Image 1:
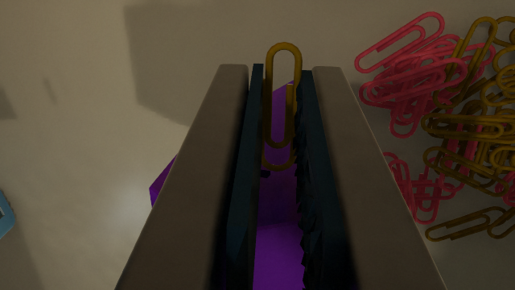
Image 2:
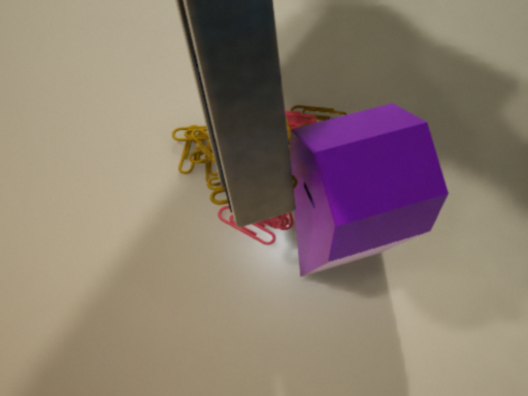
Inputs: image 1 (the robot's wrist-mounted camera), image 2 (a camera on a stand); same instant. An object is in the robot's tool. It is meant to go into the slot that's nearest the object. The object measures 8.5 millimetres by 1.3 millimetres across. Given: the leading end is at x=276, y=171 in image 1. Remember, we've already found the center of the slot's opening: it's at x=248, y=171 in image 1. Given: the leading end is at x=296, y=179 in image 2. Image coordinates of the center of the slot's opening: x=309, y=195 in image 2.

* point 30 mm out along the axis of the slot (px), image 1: x=247, y=43
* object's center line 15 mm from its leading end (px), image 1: x=278, y=110
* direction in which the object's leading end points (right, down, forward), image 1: [-0.01, 0.85, 0.52]
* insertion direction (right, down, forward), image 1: [0.00, 0.86, 0.50]
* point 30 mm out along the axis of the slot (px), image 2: x=221, y=220
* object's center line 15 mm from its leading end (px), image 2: x=253, y=190
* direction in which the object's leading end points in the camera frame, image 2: [0.95, -0.24, 0.18]
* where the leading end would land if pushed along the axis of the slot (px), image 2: x=302, y=177
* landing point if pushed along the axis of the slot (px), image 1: x=276, y=178

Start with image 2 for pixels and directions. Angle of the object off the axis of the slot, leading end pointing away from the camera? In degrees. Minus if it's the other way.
0

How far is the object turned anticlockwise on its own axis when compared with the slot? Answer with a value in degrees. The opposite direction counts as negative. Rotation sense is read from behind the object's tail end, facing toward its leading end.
11

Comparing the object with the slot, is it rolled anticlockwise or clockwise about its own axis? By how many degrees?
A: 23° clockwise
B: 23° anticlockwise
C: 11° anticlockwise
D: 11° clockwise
C

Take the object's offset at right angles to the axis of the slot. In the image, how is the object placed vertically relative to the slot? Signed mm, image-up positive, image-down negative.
+6.2 mm

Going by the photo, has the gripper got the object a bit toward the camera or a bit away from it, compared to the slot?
A bit away from the camera, 2.7 mm.

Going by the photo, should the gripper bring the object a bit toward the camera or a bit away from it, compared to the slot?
A bit toward the camera, 2.7 mm.

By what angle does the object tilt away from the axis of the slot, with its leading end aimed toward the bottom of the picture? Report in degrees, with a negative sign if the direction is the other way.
1

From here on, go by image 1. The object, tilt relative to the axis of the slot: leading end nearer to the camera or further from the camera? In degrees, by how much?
1° further
